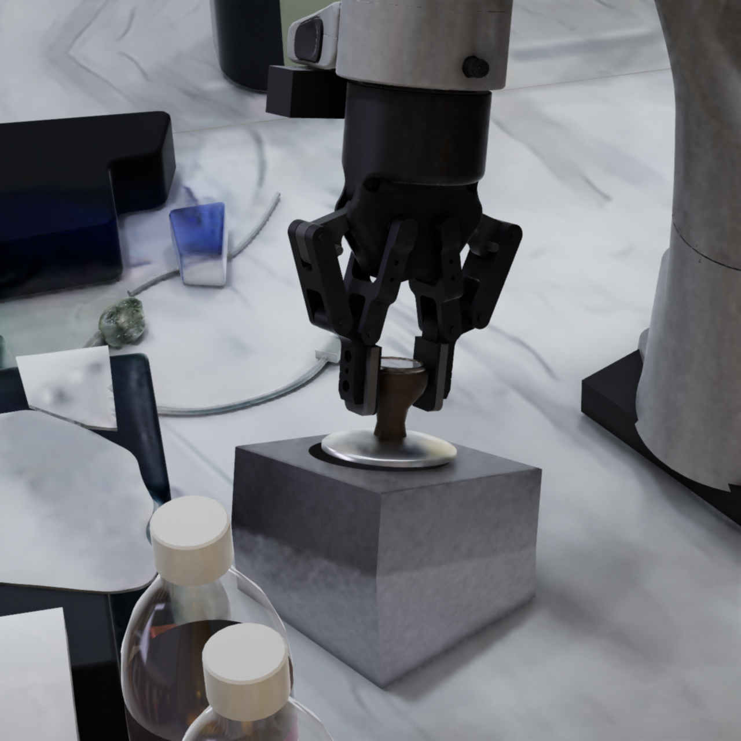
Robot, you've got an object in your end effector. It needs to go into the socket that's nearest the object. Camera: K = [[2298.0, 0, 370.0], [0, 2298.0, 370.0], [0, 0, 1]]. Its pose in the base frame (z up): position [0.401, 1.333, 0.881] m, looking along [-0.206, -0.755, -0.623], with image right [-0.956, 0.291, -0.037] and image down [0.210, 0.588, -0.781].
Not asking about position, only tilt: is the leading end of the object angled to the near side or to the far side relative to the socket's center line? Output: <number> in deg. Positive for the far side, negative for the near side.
+1
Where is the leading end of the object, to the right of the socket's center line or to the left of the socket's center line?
right
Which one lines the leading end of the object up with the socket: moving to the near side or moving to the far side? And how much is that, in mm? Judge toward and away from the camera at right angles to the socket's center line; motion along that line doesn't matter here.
Hard to tell from this view: somewhere between 5.0 mm to the near side and 5.0 mm to the far side. I'd look again from closer, or from another side.
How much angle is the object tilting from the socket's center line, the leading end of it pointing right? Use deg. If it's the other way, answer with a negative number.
0
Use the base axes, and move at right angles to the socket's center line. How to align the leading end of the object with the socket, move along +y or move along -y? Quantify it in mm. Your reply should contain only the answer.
2.7 mm -y
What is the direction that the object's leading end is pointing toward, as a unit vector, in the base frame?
[0.23, 0.41, -0.88]
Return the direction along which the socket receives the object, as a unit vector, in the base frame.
[0.23, 0.42, -0.88]
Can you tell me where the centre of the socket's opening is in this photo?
(379, 454)
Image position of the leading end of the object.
(388, 450)
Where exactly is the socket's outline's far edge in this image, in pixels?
(380, 439)
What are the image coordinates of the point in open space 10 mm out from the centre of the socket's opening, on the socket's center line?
(380, 436)
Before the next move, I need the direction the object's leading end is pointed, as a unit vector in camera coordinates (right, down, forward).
[-0.07, 0.98, 0.20]
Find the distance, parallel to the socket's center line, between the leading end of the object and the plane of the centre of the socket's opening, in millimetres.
2.8 mm
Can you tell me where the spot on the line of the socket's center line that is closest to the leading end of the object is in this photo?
(379, 449)
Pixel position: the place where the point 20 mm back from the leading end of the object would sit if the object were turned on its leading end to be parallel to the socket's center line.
(391, 414)
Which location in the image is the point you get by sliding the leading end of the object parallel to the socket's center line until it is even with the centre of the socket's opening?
(388, 455)
